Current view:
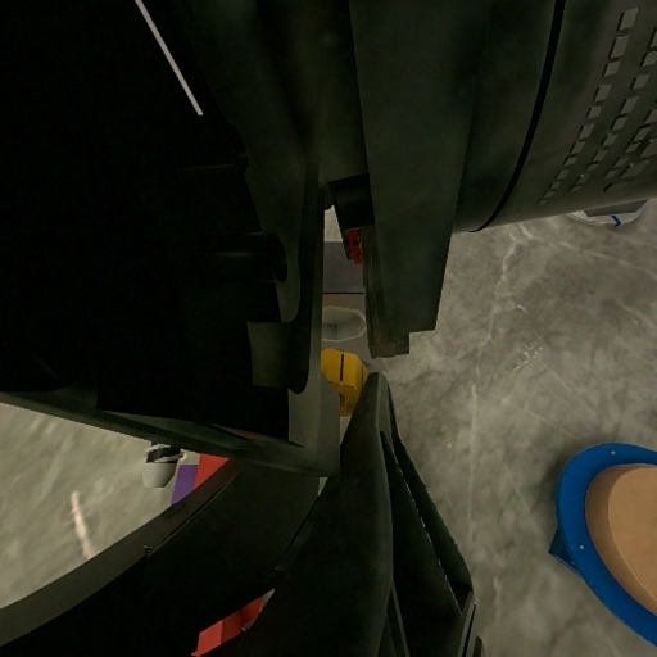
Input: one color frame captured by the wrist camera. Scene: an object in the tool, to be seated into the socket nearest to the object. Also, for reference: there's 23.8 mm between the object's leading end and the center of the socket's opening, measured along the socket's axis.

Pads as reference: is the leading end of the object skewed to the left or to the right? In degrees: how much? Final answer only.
2° left
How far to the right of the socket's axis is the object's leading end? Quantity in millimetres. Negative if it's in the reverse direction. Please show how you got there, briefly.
Leading end at (333,368), socket at (333,326)
Gap along the axis ≈ 23.8 mm
Pushed straight in, it lands at (333,325)
Its miss has a component of 0.3 px to the left
Scale that way ≈ 1.9 px/mm
Offset = 0.3 / 1.9 = 0.2 mm
Answer: -0.2
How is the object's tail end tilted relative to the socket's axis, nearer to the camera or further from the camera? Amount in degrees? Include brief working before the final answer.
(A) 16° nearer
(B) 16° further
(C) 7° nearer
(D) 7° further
Leading end at (333,368)
10 mm back along its center line: (332,386)
If it were straight, that would be at (333,389)
The difference has a component of 1.7 px nearer to the camera
At about 0.63 px/mm, that's 1.7 / 0.63 = 2.7 mm
Its tail end leans asin(2.7 / 10) = 16° that way, so its leading end points further from the camera
Answer: A
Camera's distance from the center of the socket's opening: 14.1 cm
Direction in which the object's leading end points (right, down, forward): [0.09, -0.71, 0.69]
